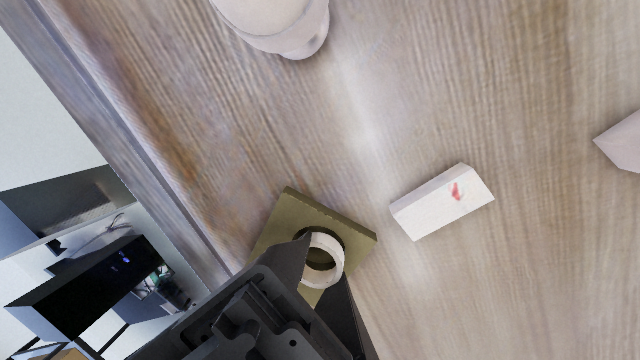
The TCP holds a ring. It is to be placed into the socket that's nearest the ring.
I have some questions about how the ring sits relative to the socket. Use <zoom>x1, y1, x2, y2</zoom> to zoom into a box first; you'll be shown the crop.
<zoom>270, 200, 370, 300</zoom>
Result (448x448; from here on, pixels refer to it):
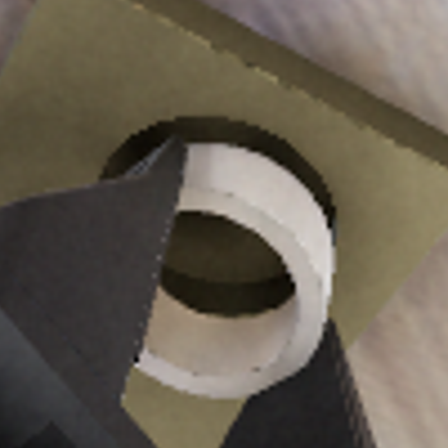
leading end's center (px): (221, 243)
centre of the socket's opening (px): (213, 220)
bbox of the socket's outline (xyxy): [94, 116, 336, 315]
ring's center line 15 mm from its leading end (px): (203, 296)
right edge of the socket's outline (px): (334, 247)
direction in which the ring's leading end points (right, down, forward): [0.20, -0.25, 0.95]
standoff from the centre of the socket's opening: 4.1 mm
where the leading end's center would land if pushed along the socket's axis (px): (224, 229)
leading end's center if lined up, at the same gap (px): (210, 235)

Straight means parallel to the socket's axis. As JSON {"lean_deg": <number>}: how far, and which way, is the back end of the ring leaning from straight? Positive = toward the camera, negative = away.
{"lean_deg": 5.2}

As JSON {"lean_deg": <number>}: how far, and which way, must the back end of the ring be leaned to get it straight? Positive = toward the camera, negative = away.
{"lean_deg": -5.2}

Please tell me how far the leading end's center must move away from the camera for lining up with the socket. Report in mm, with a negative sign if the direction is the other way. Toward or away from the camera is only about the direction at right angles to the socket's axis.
-1.4

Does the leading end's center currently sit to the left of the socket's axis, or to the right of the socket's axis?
right

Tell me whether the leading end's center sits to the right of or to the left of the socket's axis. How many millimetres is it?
right, 2.2 mm

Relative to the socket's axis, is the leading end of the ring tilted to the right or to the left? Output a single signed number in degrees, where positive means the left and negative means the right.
-5.1

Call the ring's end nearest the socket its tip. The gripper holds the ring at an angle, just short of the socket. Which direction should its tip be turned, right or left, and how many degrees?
Left, 5.1 degrees
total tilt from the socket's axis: 7.3°
